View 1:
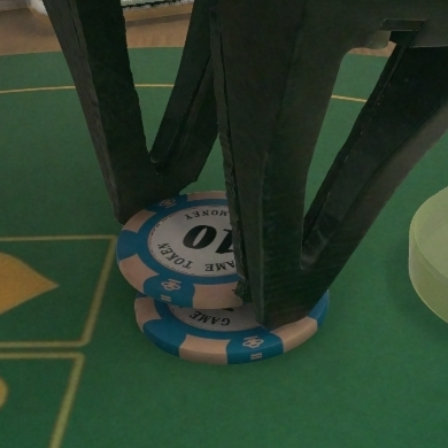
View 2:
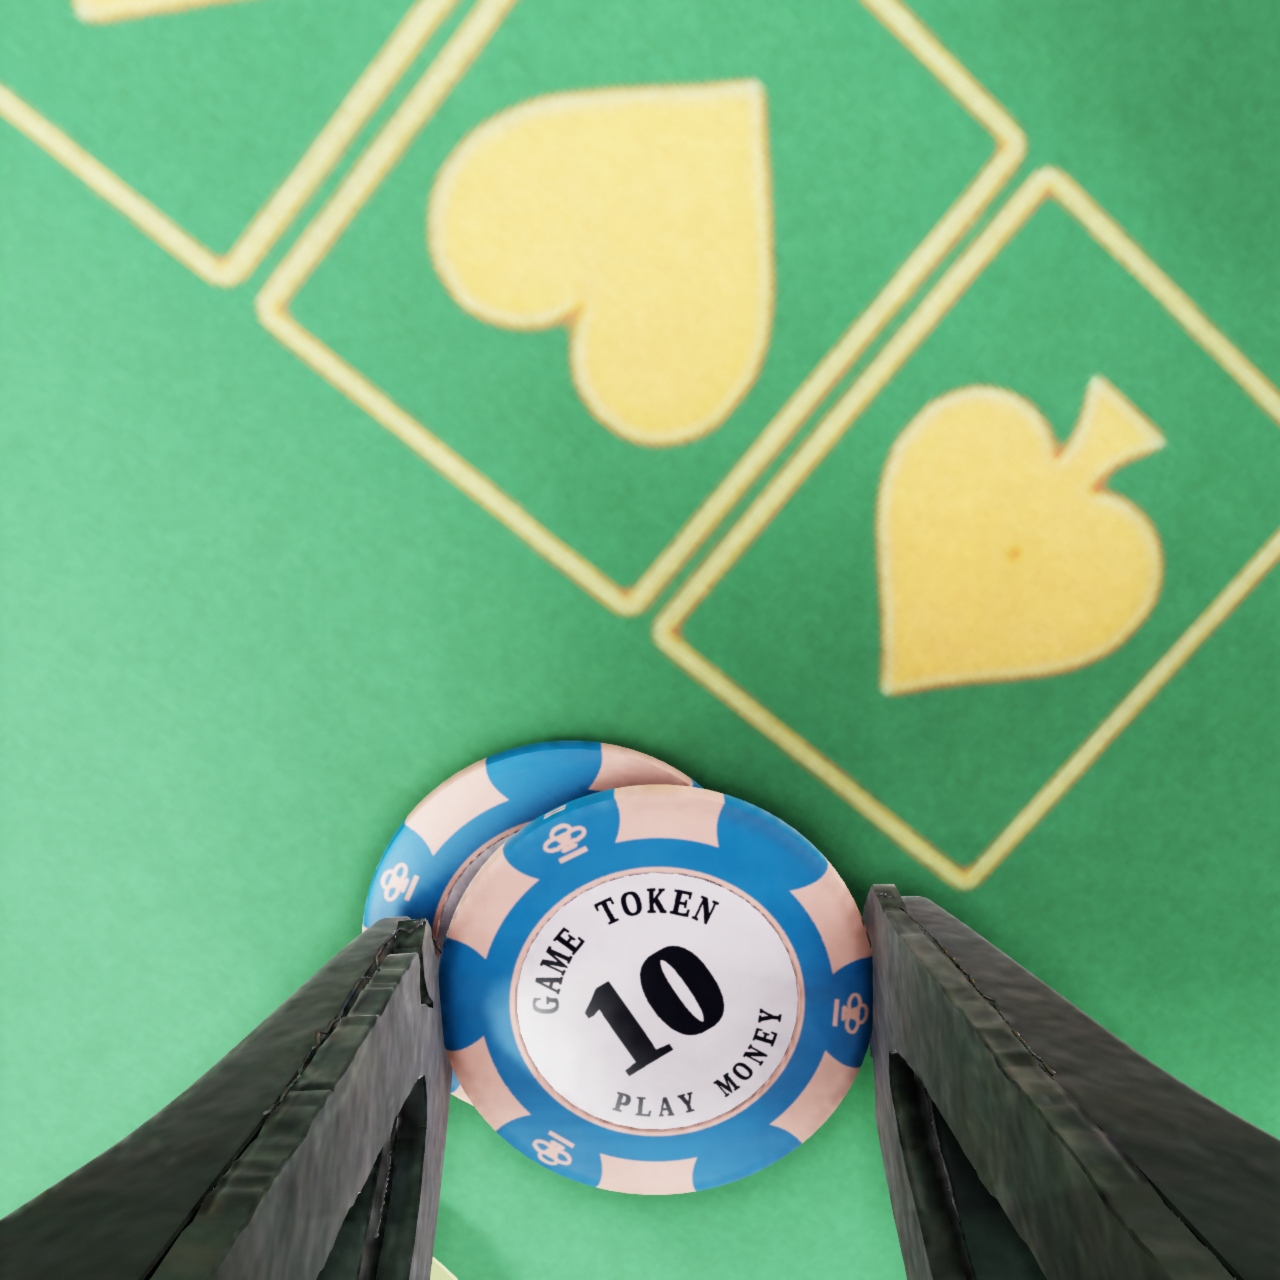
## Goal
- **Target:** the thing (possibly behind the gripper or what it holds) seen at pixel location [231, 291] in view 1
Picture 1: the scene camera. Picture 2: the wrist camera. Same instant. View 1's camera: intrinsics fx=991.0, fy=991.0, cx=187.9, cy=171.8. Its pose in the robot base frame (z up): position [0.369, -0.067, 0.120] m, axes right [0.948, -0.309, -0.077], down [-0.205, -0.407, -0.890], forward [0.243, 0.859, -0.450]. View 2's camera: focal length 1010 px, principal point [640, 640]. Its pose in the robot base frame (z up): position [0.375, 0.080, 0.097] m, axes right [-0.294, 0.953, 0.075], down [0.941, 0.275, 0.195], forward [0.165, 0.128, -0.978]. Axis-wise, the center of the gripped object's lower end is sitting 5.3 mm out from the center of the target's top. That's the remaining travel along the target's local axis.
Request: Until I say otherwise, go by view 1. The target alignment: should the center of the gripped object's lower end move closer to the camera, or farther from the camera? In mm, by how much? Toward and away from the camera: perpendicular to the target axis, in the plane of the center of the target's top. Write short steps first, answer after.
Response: View 1: leading end at [211, 251], target at [231, 291]
View 2: leading end at [656, 985], target at [569, 946]
Let g be the gap along the axis, d the offset away from view 1's camera, and s the offset to the right in view 1
s ≈ -3.4 mm
In view 1 it looks 8.5 mm out along the axis: 0.83 g + 0.56 d + 0.01 s = 8.5
In view 2 it looks 8.0 mm across the axis (right is positive): 0.82 d - 0.57 s = 8.0
Solving: g = 5.3 mm, d = 7.4 mm
Final answer: 7.4 mm closer
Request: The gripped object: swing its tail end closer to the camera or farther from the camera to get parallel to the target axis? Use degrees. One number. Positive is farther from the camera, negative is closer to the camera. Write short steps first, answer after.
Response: If it were straight, the gripped object would be seen about 59° from end-on
It's seen about 55° from end-on
Its tail end leans 59 - 55 = 4° closer to the camera, so its leading end points farther from the camera
Final answer: 4
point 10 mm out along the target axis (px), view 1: [228, 249]
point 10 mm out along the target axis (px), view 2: [569, 1003]
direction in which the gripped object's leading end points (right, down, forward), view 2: [-0.01, -0.19, 0.98]
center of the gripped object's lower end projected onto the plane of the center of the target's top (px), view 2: [651, 957]
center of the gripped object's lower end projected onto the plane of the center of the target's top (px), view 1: [213, 273]
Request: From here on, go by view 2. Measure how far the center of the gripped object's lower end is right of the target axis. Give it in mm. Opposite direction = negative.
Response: 7.9
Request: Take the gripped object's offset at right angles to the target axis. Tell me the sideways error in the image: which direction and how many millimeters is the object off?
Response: Right, 7.9 mm
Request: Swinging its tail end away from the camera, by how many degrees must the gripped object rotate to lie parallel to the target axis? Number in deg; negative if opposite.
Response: 1
